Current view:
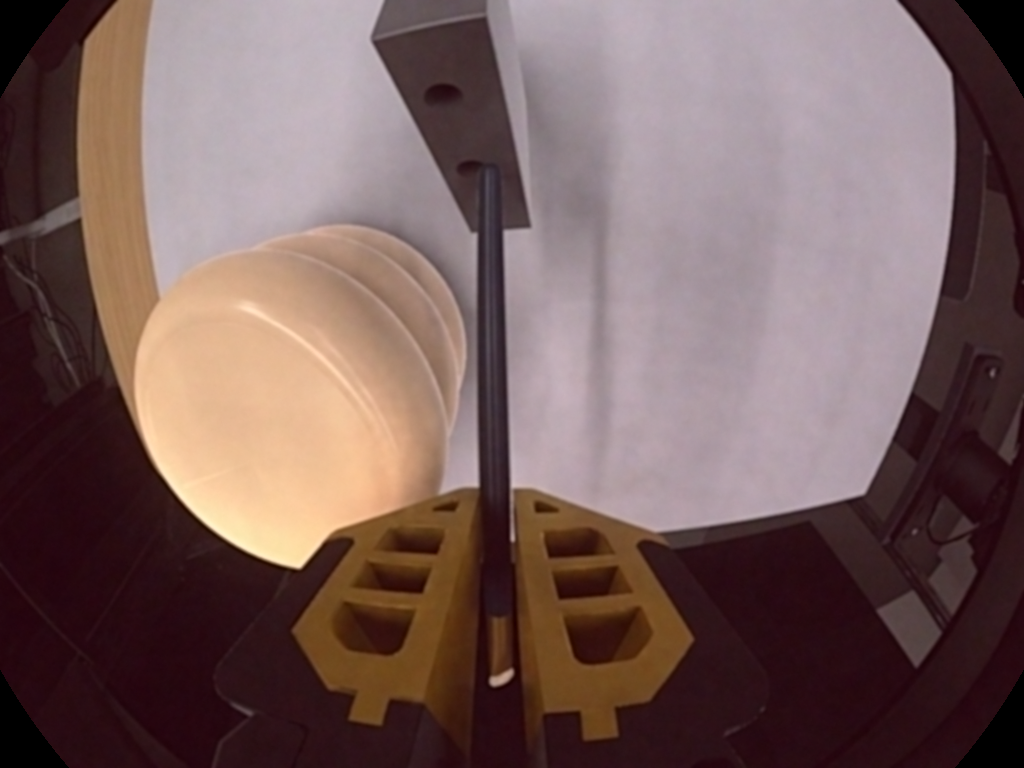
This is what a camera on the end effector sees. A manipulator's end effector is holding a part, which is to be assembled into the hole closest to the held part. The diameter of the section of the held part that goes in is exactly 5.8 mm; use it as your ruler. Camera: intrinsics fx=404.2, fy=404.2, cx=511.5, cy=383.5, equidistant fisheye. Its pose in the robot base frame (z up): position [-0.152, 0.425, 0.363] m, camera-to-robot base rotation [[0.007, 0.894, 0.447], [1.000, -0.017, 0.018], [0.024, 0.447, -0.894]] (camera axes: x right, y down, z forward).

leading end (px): [490, 163]
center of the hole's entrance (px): [471, 169]
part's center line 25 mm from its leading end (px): [491, 293]
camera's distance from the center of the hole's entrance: 8.6 cm
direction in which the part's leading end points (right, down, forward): [0.00, -0.95, -0.32]
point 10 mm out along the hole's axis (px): [470, 210]
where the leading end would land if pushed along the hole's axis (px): [490, 150]
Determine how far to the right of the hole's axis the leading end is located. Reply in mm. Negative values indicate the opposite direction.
3.5
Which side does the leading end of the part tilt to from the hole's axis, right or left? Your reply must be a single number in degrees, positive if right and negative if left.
-1
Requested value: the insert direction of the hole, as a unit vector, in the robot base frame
[-0.84, 0.00, -0.54]
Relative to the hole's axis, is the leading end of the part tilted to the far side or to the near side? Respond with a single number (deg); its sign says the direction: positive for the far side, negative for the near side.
-25
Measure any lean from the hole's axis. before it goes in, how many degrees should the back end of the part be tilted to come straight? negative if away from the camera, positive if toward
+25°
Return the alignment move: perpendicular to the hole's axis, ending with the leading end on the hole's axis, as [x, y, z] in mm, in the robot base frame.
[3.4, -3.9, -5.3]
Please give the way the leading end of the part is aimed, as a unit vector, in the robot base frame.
[-0.99, 0.01, -0.14]
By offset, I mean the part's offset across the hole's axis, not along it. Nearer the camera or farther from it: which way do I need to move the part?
Farther from it.
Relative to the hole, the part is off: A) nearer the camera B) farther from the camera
A
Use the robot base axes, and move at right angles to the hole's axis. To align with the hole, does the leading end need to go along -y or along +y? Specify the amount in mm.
3.9 mm -y
